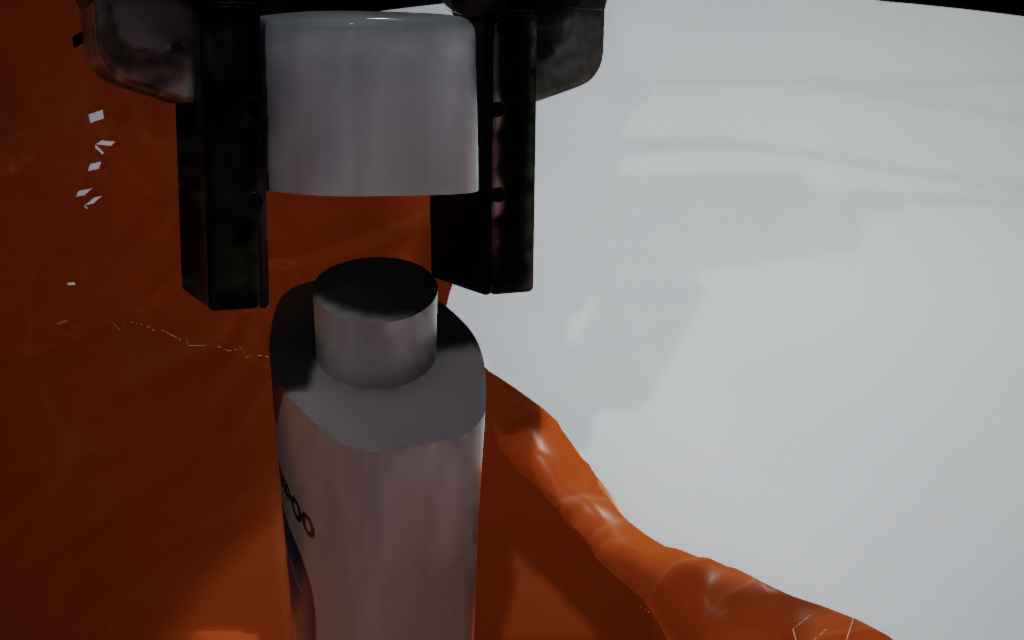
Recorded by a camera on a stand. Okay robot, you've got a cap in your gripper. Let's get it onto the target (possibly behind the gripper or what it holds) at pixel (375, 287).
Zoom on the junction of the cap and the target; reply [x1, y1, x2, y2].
[100, 0, 600, 500]
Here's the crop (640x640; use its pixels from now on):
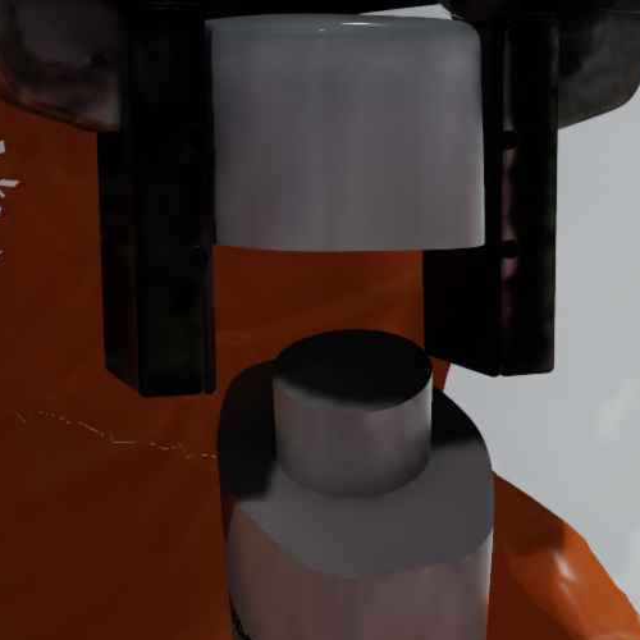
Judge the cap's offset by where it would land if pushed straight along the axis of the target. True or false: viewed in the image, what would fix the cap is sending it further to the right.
True
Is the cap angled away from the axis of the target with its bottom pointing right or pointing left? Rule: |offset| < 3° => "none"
none
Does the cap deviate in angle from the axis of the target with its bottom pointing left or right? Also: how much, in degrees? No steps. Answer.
0°
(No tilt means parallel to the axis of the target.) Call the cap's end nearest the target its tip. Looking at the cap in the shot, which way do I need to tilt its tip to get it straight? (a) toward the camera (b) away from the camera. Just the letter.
b
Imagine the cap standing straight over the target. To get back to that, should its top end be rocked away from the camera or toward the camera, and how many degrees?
Toward the camera, 24 degrees.
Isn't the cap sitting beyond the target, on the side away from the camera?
No
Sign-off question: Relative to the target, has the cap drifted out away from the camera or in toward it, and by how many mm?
In toward the camera, 3.2 mm
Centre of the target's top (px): (352, 367)
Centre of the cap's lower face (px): (326, 238)
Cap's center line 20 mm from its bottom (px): (322, 43)
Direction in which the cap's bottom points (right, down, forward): [0.00, 0.99, 0.16]
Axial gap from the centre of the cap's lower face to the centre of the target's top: 18.1 mm
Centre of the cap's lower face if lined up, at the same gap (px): (351, 224)
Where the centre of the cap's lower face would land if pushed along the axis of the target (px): (329, 383)
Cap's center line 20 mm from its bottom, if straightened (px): (322, 56)
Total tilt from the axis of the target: 24°
